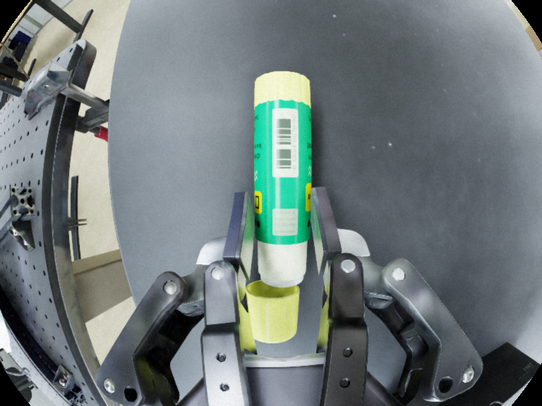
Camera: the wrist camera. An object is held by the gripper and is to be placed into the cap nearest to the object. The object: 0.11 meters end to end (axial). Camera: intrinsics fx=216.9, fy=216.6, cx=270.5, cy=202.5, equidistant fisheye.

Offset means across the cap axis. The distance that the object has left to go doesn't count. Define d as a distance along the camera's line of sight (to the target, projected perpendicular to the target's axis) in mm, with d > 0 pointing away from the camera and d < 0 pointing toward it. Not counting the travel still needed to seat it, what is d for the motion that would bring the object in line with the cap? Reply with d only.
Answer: -3

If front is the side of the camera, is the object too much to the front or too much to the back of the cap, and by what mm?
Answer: Too much to the back, 3 mm.

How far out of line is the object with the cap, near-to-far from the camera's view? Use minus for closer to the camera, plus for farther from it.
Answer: +3 mm

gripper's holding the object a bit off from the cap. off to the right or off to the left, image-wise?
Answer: to the right

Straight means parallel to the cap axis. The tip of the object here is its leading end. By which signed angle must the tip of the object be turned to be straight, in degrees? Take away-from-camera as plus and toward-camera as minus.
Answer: -7°

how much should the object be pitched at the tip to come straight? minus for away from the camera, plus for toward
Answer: +7°
